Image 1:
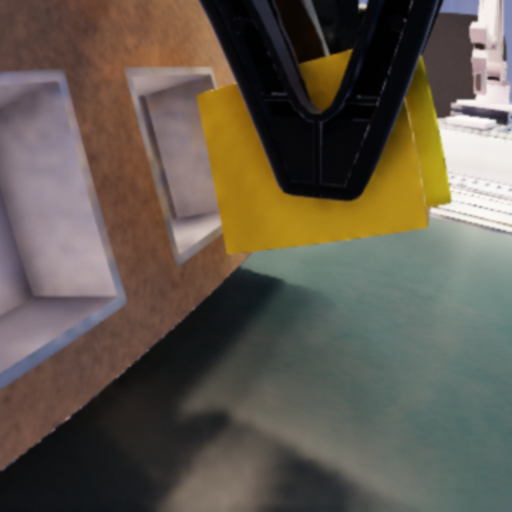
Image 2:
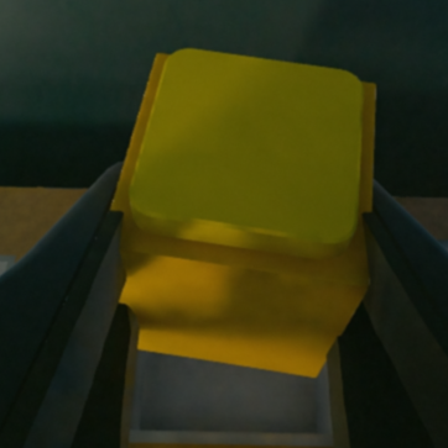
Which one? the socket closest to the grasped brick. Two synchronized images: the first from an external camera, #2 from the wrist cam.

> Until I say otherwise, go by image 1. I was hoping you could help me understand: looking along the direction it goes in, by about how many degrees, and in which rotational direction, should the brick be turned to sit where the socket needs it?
7.5° counterclockwise
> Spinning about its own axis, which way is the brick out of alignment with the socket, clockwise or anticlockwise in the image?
It's out clockwise.
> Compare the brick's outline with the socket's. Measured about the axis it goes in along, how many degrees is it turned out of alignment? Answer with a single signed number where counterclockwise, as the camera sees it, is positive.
-7.5 degrees
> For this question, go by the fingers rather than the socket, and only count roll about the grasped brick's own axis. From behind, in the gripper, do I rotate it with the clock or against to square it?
against
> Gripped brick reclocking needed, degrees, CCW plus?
+7.7°
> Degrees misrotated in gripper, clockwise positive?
+7.7°
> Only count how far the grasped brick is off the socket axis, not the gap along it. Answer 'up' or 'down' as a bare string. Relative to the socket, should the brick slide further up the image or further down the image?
up
